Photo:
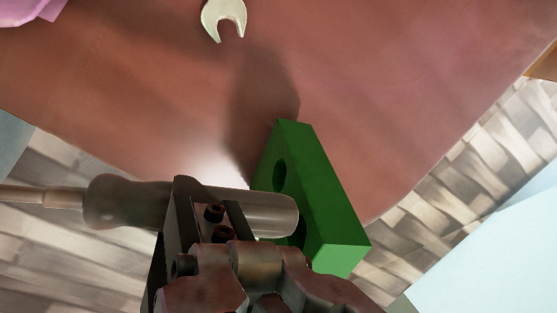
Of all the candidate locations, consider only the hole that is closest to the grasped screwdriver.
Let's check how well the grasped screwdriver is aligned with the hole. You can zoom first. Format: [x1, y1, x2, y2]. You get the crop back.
[90, 73, 330, 313]
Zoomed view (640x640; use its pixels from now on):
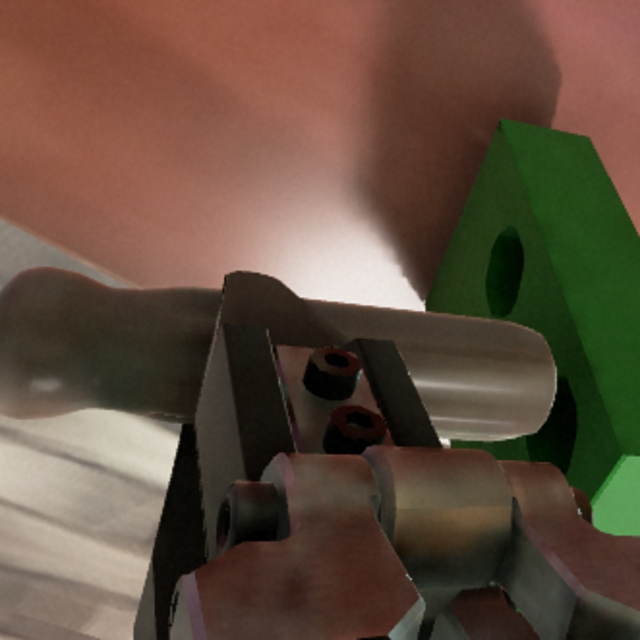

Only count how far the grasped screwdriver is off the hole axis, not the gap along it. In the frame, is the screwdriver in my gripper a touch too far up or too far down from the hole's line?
up

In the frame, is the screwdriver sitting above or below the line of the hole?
Above

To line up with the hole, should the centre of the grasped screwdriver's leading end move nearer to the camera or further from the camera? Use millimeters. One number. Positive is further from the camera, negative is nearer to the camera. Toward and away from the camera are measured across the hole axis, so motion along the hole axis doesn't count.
11

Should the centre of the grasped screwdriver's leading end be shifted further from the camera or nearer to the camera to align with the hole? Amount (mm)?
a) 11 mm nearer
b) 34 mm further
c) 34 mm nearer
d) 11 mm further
d

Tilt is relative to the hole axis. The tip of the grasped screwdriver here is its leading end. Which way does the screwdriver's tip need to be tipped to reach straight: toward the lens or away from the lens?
Toward the lens, by 6°.

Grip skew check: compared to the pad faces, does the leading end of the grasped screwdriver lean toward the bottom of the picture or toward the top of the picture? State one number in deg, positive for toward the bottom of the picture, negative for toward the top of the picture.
-1
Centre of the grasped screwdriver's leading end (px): (539, 383)
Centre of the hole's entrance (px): (549, 426)
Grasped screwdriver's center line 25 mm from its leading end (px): (409, 372)
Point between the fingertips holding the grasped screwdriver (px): (227, 335)
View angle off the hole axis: 64 degrees
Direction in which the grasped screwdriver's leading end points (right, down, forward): [0.87, 0.16, 0.46]
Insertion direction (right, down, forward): [0.92, 0.15, 0.37]
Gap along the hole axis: 8 mm
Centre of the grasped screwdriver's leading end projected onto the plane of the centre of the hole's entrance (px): (579, 387)
